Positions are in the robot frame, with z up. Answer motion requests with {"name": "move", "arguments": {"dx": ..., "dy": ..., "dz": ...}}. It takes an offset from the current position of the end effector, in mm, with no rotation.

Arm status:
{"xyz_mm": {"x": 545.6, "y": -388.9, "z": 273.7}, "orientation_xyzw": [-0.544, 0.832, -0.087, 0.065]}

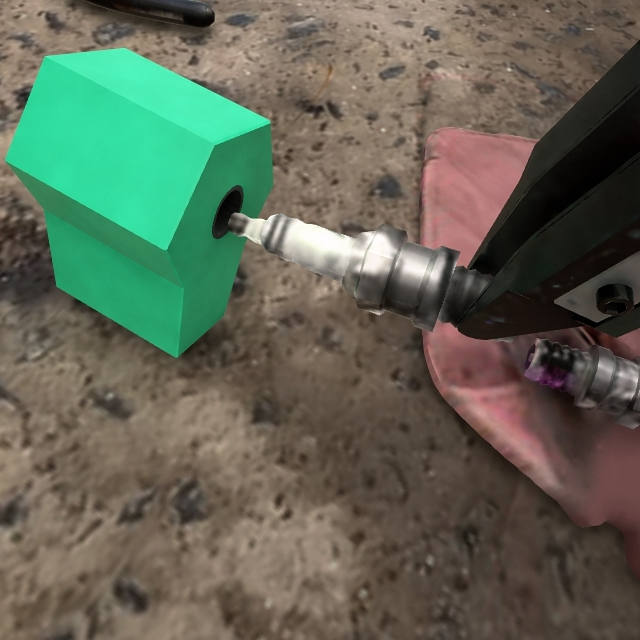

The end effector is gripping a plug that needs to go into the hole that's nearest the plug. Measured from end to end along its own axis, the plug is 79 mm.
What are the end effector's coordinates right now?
{"x": 545.6, "y": -388.9, "z": 273.7}
